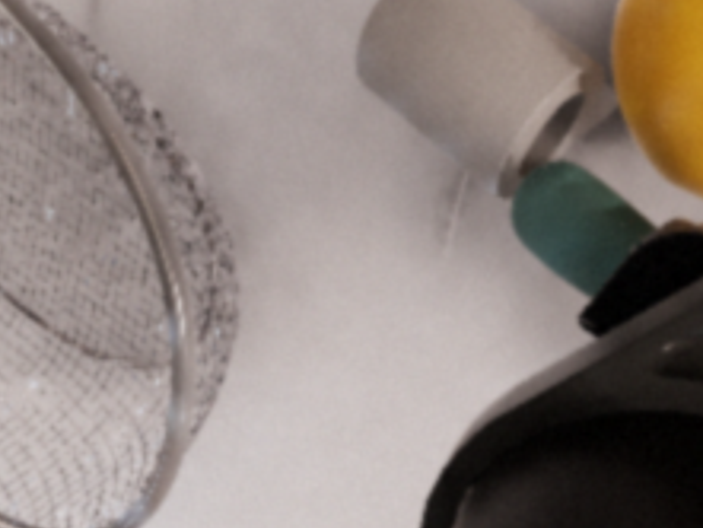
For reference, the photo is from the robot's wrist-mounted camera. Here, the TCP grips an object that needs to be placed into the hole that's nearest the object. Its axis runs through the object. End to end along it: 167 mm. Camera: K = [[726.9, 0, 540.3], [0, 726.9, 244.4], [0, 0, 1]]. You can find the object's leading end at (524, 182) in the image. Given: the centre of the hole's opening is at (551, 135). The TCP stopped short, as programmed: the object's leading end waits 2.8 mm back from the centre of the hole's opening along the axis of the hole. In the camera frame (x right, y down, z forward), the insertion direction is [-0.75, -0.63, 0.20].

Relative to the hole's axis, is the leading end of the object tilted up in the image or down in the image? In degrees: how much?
0 degrees
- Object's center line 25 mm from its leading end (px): (602, 246)

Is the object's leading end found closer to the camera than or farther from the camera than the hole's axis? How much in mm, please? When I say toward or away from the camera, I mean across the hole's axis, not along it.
Can't tell exactly from this view: probably between 11.0 mm closer and 2.0 mm farther. A closer look or another angle would help.
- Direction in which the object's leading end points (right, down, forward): [-0.74, -0.63, 0.23]
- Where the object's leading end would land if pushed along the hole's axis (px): (515, 175)

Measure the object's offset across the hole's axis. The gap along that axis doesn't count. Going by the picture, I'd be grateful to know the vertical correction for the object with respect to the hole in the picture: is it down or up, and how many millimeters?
Up, 13.1 mm
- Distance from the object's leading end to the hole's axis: 13.4 mm
